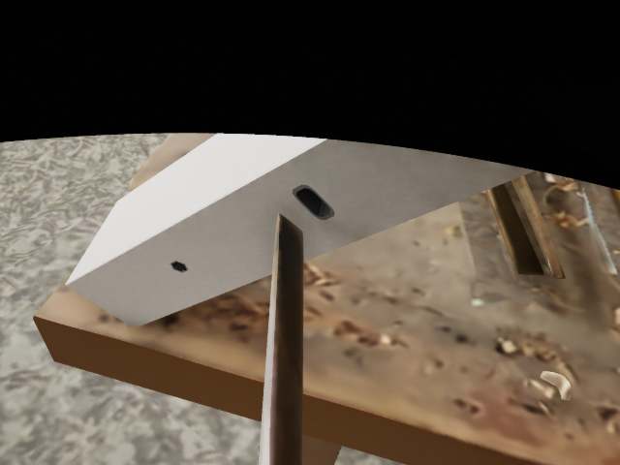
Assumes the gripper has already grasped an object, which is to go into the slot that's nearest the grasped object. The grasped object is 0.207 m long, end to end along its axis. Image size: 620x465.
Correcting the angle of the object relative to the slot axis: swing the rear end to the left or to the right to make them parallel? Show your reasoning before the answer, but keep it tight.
Leading end at [290, 222]
50 mm back along its center line: [282, 422]
If it were straight, that would be at [232, 417]
The difference has a component of 49.5 px to the right
At about 5.41 px/mm, that's 49.5 / 5.41 = 9.1 mm
Its rear end leans asin(9.1 / 50) = 10° that way, so its leading end points to the left
Answer: left
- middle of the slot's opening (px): [313, 202]
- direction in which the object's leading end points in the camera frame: [0.01, -0.75, 0.66]
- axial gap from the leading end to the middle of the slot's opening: 8.0 mm
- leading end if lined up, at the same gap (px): [307, 225]
